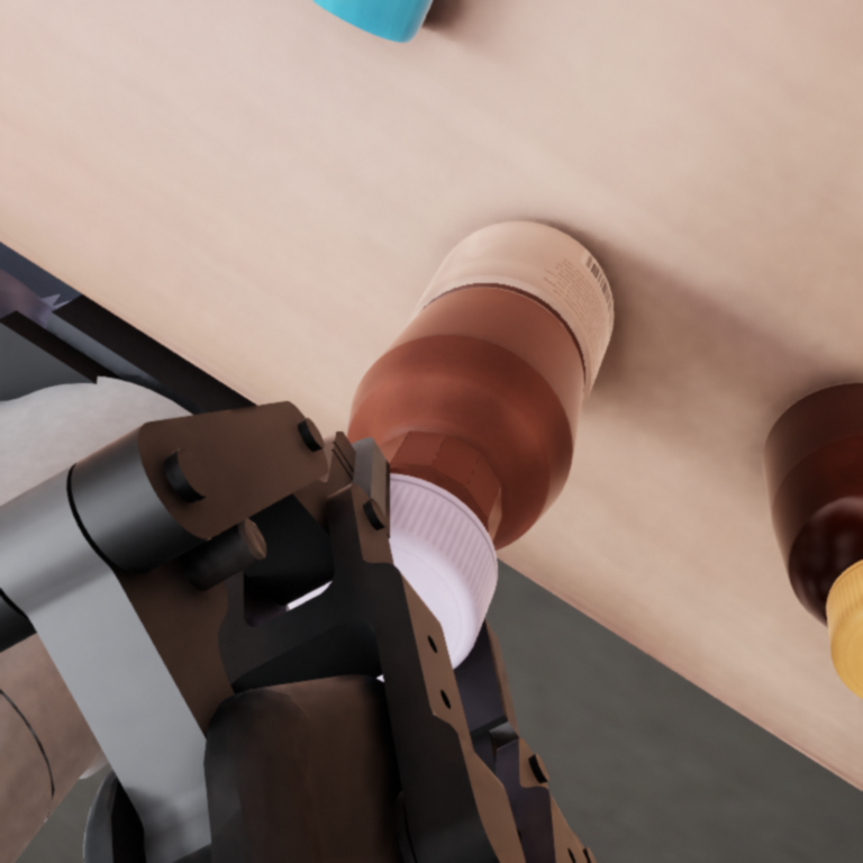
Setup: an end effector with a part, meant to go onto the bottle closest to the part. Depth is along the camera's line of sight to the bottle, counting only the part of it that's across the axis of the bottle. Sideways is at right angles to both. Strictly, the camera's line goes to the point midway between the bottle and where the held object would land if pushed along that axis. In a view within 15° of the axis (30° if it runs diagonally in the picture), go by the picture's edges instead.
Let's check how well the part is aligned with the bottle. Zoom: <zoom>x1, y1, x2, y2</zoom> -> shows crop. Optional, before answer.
<zoom>260, 360, 590, 690</zoom>
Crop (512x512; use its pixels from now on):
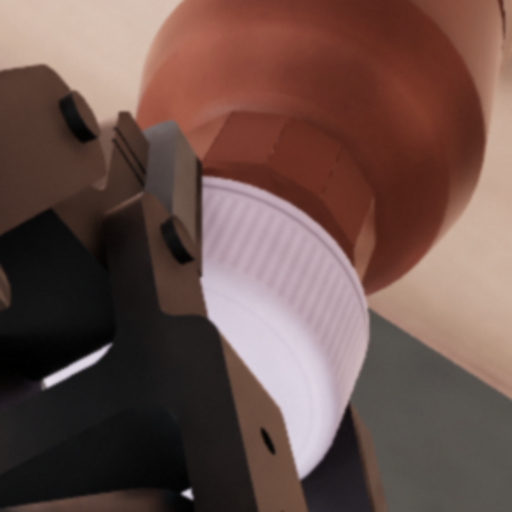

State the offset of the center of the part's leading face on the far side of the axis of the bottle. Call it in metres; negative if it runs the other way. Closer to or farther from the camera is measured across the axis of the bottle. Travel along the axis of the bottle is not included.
-0.0057

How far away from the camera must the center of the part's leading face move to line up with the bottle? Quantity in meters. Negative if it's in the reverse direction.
0.0057

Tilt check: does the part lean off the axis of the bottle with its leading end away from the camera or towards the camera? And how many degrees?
1 degree towards

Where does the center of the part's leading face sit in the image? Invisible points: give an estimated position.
(224, 299)

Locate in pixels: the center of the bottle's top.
(241, 261)

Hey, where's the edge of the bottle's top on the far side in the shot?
(201, 341)

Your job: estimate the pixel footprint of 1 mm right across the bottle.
6.6

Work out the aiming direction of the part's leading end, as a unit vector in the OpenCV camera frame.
[0.26, -0.48, 0.84]

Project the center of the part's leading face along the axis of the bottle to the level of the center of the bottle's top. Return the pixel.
(256, 234)

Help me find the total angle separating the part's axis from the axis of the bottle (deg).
1
